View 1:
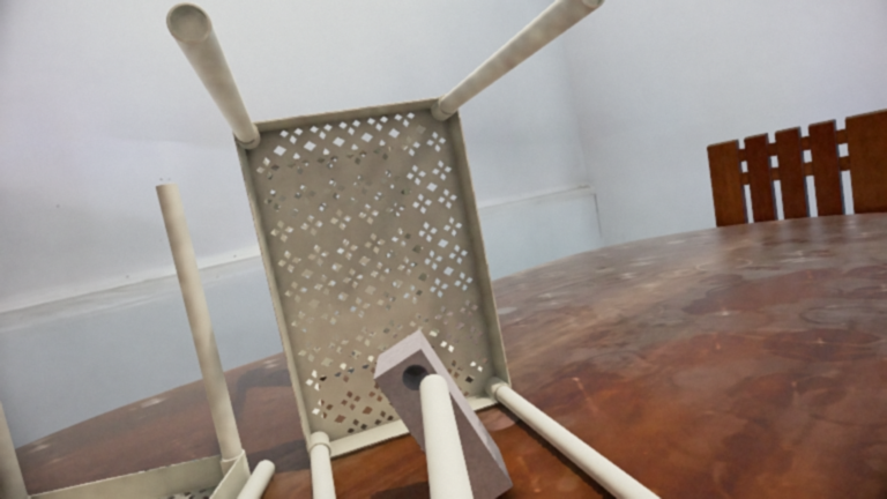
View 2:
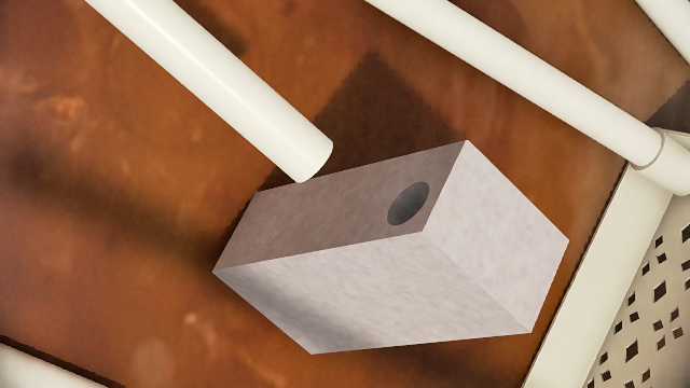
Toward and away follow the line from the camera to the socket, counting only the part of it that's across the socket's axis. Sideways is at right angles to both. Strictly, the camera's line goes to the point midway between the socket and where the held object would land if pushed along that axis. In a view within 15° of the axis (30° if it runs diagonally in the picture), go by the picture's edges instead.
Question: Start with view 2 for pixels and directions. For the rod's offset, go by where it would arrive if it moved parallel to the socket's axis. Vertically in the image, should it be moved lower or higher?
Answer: Higher

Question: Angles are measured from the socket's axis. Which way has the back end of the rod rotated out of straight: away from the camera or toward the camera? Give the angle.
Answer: Away from the camera, 4.9°

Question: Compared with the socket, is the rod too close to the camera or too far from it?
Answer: Too close

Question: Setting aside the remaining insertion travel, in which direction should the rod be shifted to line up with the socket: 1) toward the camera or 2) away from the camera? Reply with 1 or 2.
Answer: 2

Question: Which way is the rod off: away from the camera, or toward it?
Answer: toward
